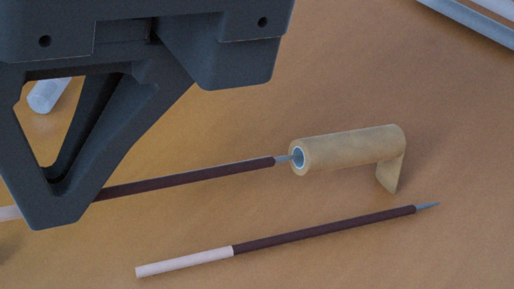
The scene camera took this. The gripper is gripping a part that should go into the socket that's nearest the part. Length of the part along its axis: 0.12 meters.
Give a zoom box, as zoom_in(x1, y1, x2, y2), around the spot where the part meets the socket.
zoom_in(240, 120, 340, 220)
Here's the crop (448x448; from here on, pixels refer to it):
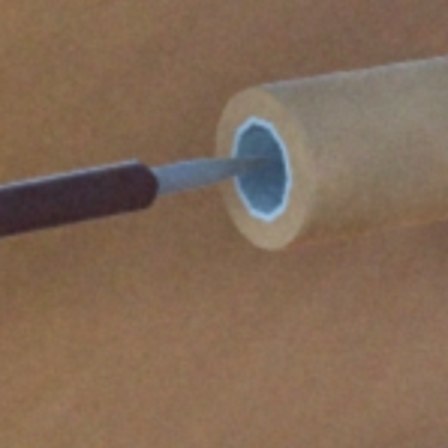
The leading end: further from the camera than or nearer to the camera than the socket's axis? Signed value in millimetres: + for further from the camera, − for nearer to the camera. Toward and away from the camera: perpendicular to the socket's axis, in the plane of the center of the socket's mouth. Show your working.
Leading end at [267, 160], socket at [260, 169]
Gap along the axis ≈ 0.6 mm
Pushed straight in, it lands at [274, 159]
Its miss has a component of 14.7 px nearer to the camera
Scale that way ≈ 7.09 px/mm
Offset = 14.7 / 7.09 = 2.1 mm
Answer: -2.1
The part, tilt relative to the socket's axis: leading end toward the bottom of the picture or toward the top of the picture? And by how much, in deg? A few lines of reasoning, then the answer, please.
Leading end at [267, 160]
20 mm back along its center line: [51, 202]
If it were straight, that would be at [49, 197]
The difference has a component of 5.3 px toward the bottom of the picture
At about 13.22 px/mm, that's 5.3 / 13.22 = 0.4 mm
Its back end leans asin(0.4 / 20) = 1° that way, so its leading end points toward the top of the picture
Answer: 1° up
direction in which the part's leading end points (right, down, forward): [0.84, -0.15, 0.52]
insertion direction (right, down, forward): [0.85, -0.13, 0.51]
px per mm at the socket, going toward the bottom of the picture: 12.6
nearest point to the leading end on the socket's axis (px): [254, 170]
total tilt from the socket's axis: 1°
